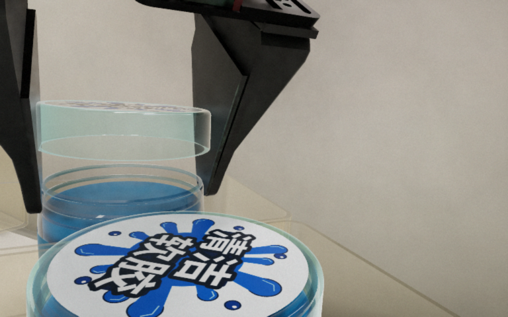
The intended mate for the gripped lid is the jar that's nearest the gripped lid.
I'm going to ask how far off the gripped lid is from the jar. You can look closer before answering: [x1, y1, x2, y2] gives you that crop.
[0, 0, 290, 290]
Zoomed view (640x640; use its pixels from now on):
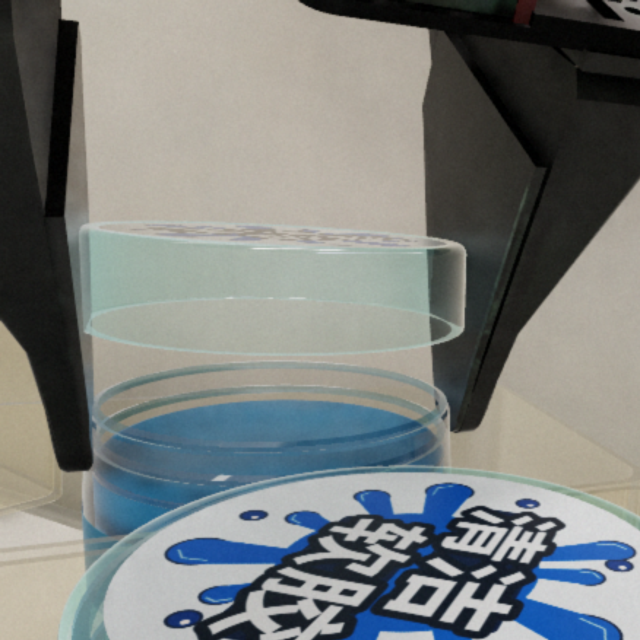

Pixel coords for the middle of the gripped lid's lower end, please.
(282, 321)

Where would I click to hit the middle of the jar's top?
(279, 394)

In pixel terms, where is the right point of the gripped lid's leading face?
(460, 324)

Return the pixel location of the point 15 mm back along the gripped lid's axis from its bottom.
(283, 238)

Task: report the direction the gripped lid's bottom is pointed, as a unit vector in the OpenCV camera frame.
[-0.07, 0.98, 0.17]

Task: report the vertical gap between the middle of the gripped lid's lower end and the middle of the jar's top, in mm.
14.5 mm

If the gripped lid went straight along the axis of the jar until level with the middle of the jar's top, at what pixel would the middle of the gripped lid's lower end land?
(282, 398)

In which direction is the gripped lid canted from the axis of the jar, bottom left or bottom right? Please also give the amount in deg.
0 degrees

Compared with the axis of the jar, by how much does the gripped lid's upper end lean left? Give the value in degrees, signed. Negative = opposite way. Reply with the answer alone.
0

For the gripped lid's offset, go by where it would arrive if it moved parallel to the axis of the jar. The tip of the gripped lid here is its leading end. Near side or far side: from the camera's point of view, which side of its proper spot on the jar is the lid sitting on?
Near side

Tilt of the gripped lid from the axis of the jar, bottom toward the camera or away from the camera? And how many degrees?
Toward, 1 degree
